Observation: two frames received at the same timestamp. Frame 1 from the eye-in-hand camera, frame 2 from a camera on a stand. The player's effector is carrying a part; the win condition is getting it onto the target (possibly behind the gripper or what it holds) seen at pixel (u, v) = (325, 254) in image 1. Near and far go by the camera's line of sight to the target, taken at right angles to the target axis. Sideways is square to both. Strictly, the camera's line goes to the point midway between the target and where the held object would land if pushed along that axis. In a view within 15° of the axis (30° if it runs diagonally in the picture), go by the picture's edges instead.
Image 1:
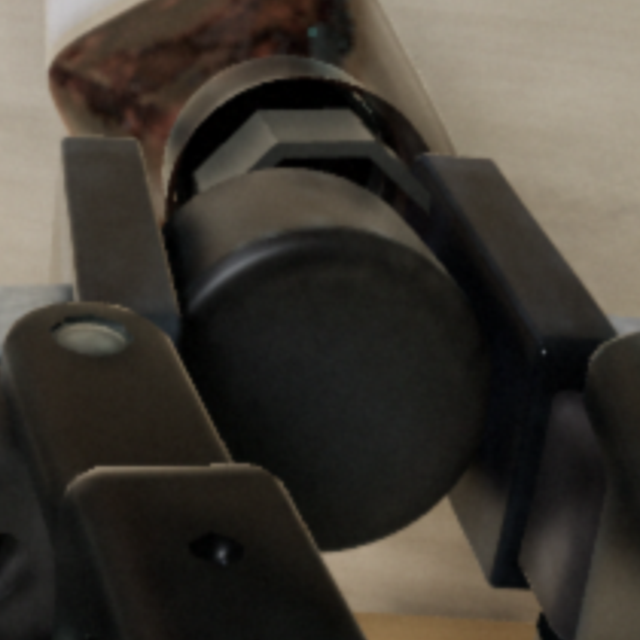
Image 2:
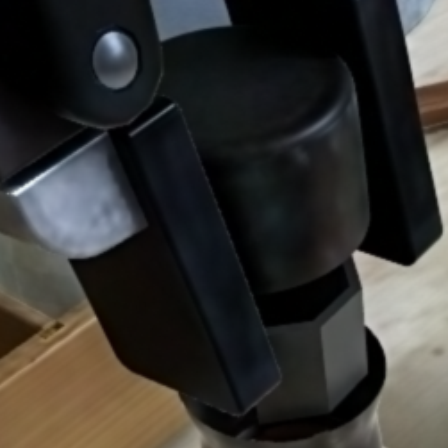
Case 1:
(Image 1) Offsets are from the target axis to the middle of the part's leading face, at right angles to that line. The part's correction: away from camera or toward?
Toward the camera.

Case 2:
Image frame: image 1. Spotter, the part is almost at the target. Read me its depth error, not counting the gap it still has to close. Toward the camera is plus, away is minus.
-2.0 mm

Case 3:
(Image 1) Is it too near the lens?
No

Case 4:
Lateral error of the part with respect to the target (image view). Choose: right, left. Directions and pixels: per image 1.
Left

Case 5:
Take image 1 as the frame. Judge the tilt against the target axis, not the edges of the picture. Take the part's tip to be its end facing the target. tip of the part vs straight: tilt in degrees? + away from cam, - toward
-4°

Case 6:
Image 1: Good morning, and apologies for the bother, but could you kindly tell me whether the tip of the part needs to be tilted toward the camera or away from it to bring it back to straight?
Away

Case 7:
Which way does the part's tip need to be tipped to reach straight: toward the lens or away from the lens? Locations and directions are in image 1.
Away from the lens, by 4°.
